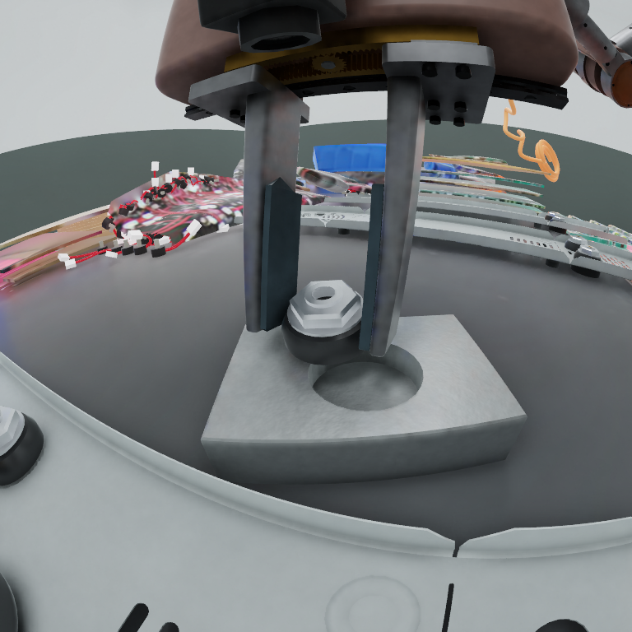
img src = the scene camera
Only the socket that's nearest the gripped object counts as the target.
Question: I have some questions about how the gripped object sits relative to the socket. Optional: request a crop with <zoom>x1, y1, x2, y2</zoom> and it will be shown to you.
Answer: <zoom>190, 210, 480, 500</zoom>
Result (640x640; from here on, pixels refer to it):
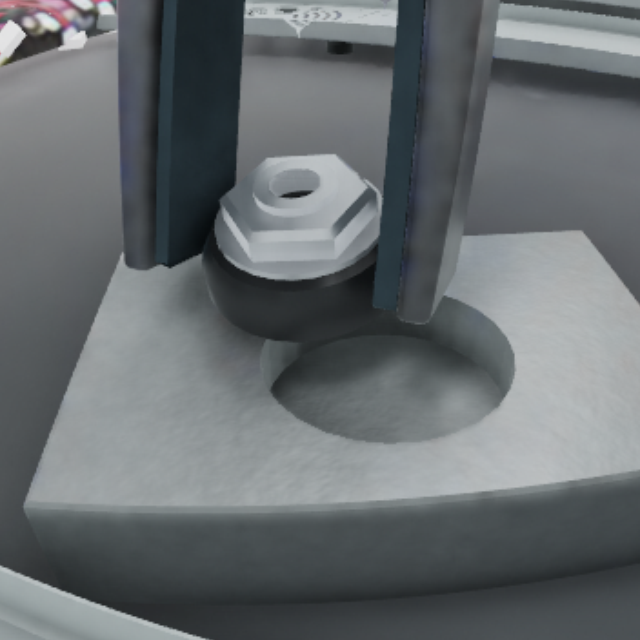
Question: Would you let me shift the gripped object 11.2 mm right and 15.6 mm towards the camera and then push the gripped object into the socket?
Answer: Not yet. Swing the gripped object's top 4 degrees right and 13 degrees away from the camera, pivoting on its leading end. Then make that move, and push it straight in.
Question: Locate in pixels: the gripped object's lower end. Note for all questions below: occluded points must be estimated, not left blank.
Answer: (307, 265)
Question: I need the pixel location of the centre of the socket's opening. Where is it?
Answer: (388, 353)
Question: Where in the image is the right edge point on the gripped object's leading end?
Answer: (408, 260)
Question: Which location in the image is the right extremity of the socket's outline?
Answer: (513, 350)
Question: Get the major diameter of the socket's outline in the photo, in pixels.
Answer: 255 px
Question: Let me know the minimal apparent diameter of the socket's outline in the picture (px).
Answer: 157 px
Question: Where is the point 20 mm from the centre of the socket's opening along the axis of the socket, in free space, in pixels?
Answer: (393, 215)
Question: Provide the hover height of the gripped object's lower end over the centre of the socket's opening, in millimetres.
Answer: 4.3 mm
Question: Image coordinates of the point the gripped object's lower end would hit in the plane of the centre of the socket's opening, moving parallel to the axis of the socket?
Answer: (307, 290)
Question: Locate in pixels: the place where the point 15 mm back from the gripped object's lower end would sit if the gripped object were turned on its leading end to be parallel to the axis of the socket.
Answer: (303, 171)
